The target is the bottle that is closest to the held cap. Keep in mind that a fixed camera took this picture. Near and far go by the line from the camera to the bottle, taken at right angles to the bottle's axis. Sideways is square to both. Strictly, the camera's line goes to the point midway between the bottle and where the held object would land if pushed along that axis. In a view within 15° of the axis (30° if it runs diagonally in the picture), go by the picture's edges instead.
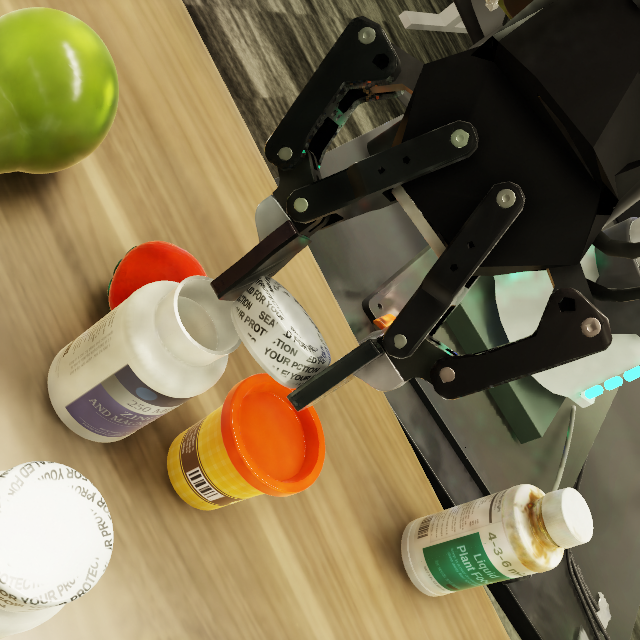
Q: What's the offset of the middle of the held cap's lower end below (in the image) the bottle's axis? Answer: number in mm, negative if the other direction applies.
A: 20.5
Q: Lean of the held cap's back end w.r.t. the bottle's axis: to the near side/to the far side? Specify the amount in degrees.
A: 27° to the far side
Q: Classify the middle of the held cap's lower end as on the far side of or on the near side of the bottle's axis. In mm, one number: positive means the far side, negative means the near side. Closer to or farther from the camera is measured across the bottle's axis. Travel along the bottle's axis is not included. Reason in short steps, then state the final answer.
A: Leading end at x=263, y=347, bottle at x=210, y=314
Gap along the axis ≈ 8.8 mm
Pushed straight on, it lands at x=248, y=356
Its miss has a component of 9.5 px to the far side
Scale that way ≈ 1.93 px/mm
Offset = 9.5 / 1.93 = 4.9 mm
Final answer: 4.9
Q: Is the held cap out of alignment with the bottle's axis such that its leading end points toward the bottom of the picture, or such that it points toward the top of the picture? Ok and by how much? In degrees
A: 6° down
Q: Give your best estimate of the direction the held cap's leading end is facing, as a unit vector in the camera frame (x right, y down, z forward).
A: [-0.77, 0.60, 0.21]
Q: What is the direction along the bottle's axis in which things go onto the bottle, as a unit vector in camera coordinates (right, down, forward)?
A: [-0.67, 0.40, 0.62]
